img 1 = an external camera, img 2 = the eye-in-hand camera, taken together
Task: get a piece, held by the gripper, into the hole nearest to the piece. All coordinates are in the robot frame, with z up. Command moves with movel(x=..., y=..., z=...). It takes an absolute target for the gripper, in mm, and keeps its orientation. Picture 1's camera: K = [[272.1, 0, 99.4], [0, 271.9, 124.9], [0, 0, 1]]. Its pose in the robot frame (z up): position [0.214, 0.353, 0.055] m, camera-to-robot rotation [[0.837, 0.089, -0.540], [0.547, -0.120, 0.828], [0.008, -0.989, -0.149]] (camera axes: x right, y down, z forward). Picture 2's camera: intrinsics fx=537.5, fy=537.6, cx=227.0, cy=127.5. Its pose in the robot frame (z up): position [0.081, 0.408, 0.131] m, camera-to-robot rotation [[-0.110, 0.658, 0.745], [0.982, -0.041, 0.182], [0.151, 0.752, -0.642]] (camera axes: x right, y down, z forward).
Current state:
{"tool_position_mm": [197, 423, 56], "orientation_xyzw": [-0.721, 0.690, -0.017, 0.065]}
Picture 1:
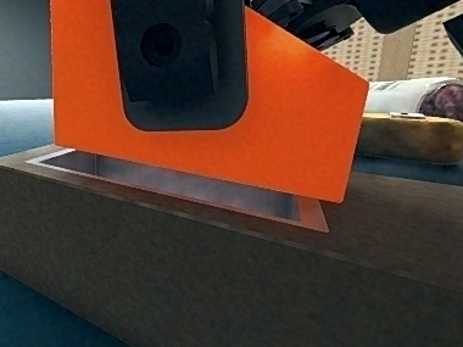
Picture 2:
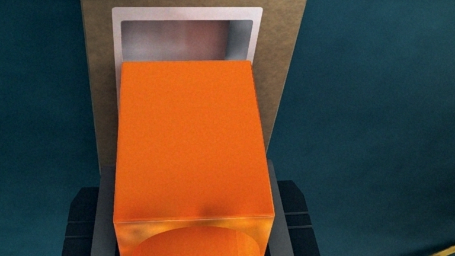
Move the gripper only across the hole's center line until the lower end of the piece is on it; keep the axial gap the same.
movel(x=192, y=422, z=56)
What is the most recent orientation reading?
[-0.721, 0.690, -0.017, 0.065]
